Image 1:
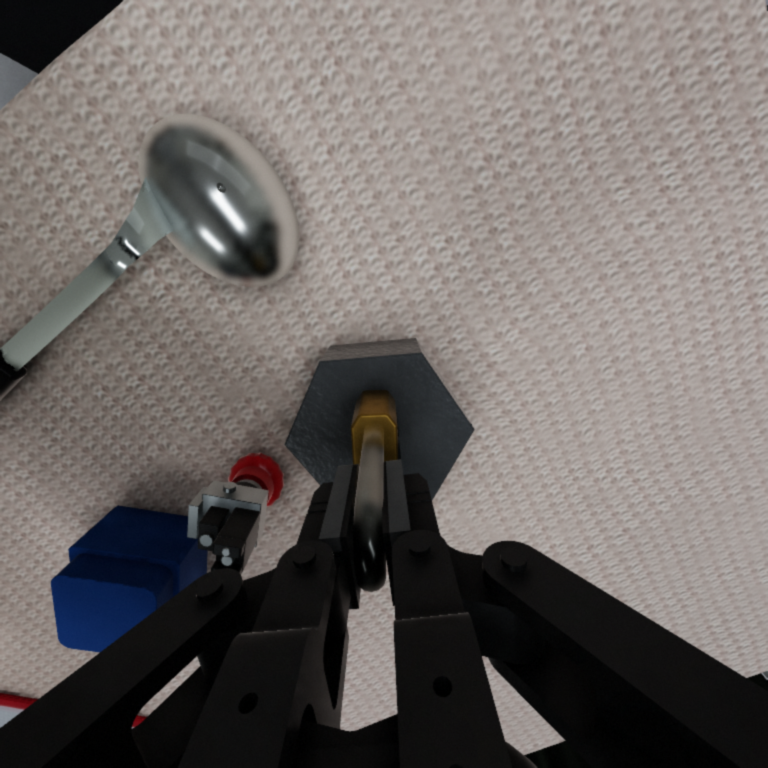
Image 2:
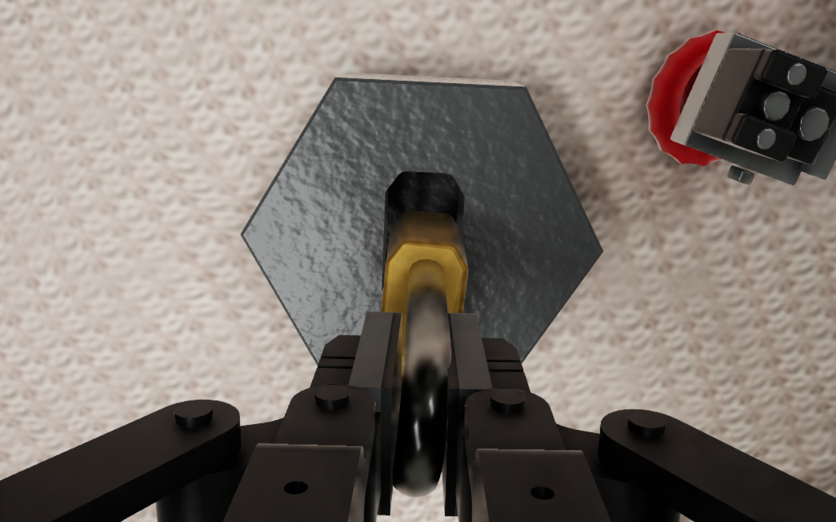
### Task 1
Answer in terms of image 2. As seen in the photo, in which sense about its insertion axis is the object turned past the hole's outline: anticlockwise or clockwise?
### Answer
clockwise

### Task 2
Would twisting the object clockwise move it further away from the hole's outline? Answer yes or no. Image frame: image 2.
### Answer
Yes

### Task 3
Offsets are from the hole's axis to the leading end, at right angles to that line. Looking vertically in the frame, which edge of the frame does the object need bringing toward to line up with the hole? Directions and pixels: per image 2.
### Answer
The top edge

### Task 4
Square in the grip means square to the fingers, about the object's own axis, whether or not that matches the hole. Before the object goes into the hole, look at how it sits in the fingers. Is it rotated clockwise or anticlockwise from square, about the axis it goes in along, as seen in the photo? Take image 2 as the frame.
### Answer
It's rotated clockwise from square.

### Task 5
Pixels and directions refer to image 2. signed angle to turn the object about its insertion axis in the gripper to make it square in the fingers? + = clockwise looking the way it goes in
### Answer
-5°

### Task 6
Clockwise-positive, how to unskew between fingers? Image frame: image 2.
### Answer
-5°
